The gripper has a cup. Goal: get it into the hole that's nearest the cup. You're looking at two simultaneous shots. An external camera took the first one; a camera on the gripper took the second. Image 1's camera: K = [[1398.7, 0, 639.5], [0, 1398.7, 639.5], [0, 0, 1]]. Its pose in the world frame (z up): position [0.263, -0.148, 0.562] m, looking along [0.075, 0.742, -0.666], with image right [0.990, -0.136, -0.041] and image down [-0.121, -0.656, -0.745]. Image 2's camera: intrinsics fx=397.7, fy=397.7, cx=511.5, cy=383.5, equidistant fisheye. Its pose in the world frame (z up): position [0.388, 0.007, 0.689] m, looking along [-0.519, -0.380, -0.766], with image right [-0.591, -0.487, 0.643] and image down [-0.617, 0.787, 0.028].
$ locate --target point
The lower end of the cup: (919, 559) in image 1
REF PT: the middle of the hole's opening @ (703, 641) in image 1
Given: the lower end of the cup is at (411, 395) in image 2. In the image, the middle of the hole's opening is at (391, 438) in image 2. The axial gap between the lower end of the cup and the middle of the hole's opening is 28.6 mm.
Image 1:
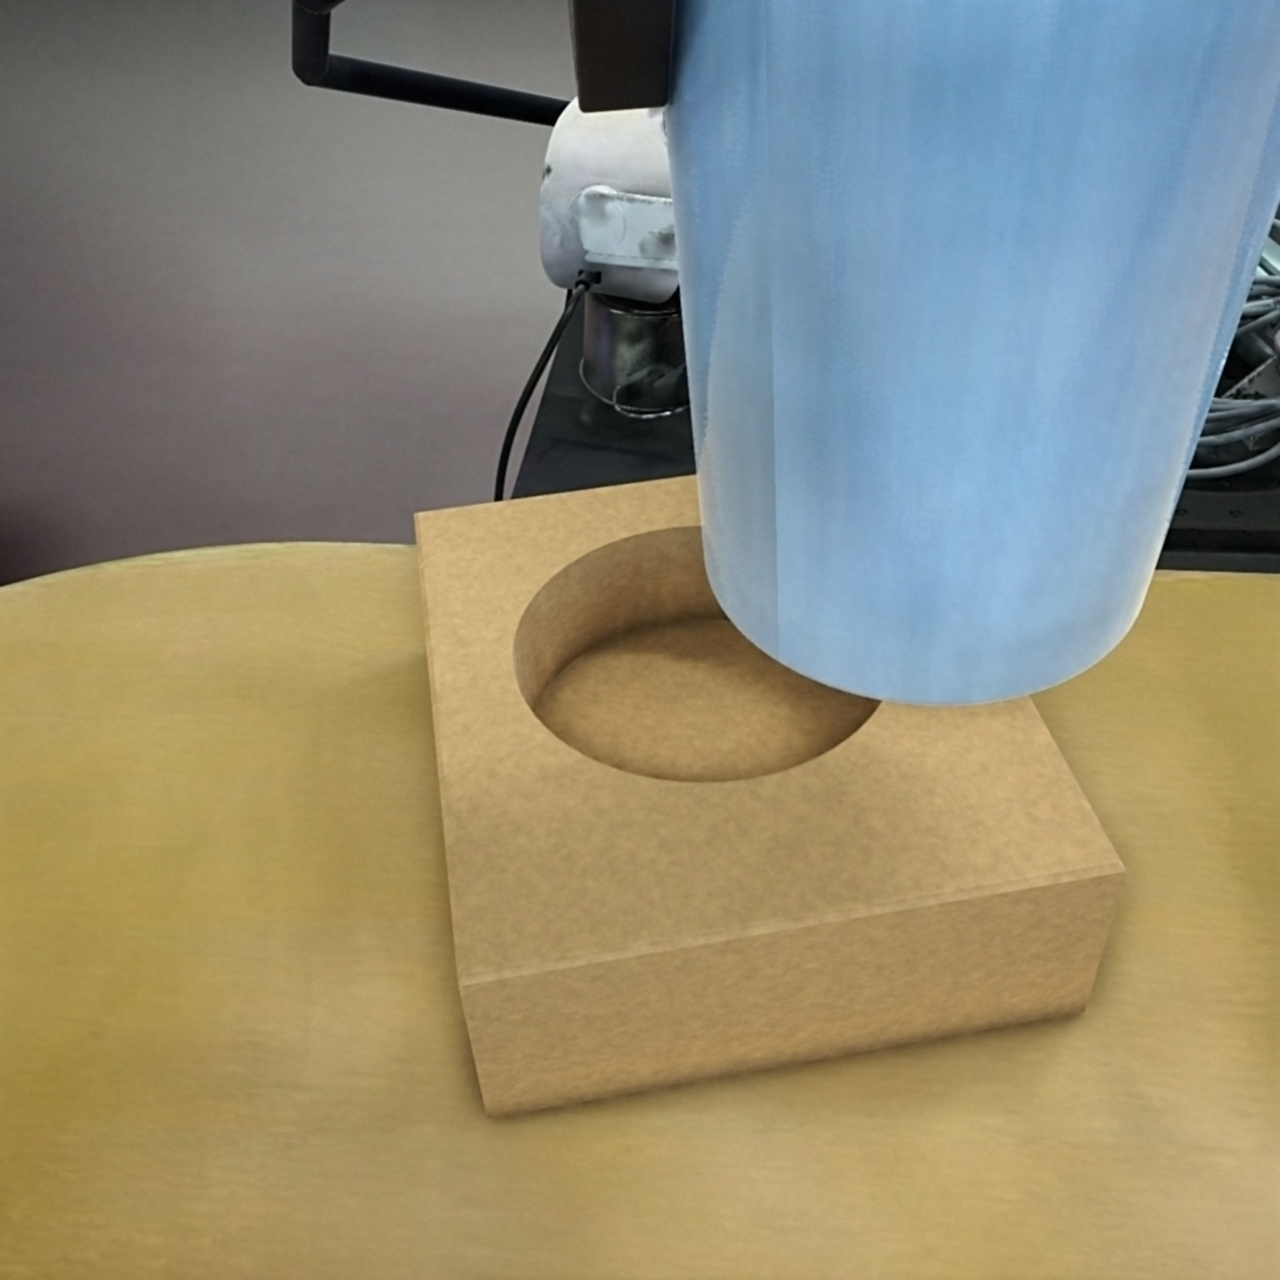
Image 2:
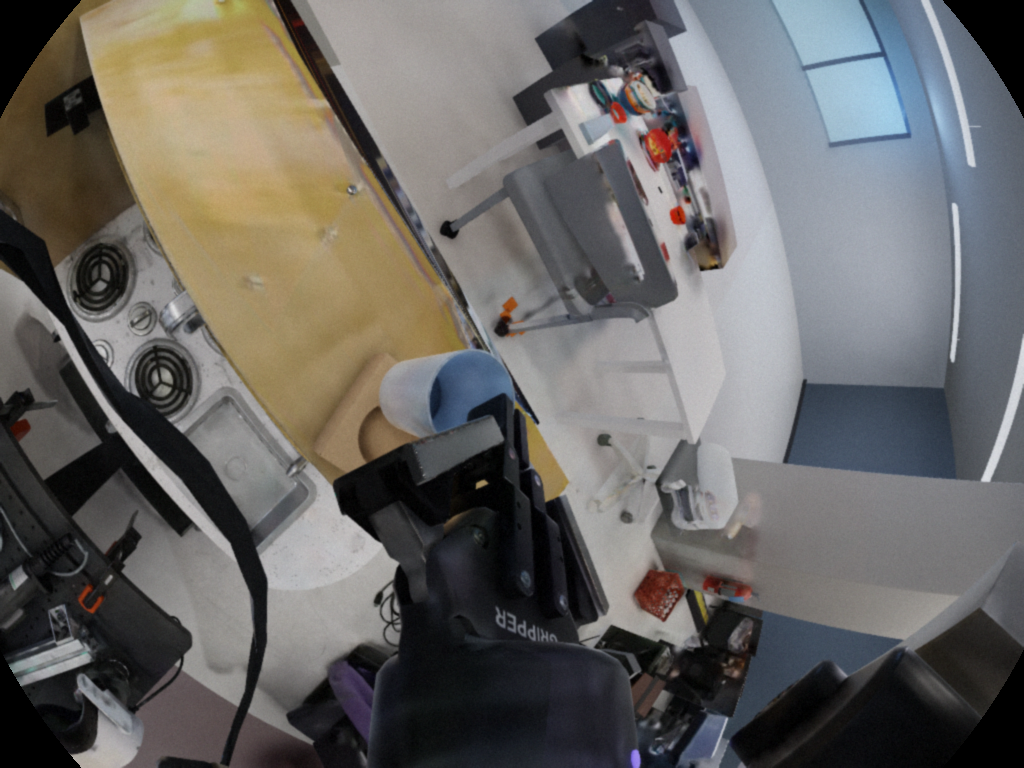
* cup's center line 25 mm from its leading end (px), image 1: (946, 330)
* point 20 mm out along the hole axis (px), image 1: (701, 508)
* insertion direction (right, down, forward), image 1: [0.04, 0.74, 0.67]
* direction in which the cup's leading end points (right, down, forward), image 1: [0.04, 0.74, 0.67]
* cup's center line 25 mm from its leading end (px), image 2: (431, 397)
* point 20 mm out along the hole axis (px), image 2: (404, 442)
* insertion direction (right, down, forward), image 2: [-0.64, -0.03, 0.77]
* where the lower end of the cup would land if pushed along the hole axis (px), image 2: (392, 393)
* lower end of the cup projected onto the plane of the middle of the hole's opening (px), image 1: (895, 762)
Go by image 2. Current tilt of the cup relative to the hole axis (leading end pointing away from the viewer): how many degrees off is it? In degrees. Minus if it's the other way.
-1
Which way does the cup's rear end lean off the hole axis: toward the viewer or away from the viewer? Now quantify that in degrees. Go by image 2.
1° away
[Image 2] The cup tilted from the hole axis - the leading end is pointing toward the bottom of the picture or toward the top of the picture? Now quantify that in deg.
0°
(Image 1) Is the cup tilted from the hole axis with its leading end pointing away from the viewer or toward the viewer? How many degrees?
1° away
